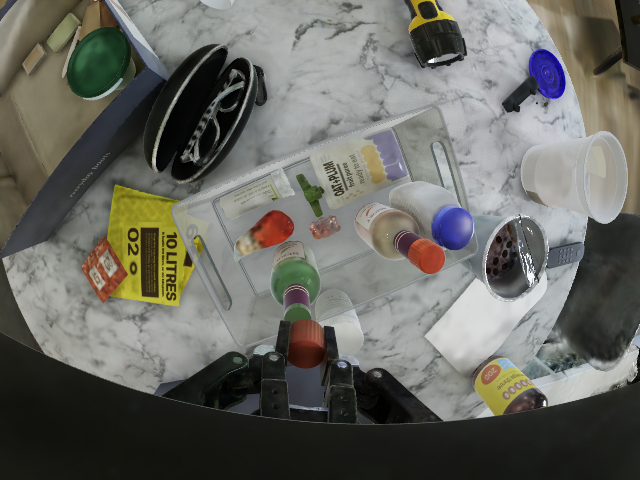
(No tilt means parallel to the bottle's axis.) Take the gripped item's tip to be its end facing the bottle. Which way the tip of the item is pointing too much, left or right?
It points too much to the right.

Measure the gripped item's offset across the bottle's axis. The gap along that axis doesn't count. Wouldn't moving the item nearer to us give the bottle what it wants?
No

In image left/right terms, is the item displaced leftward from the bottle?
No

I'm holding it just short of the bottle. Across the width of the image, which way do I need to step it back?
To the left.

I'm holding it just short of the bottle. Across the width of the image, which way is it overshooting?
To the right.

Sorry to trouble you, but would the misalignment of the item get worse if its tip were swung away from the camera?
No

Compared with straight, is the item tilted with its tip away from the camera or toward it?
It's tilted with its tip toward the camera.

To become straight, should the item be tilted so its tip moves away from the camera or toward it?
It should be tilted so its tip moves away from the camera.
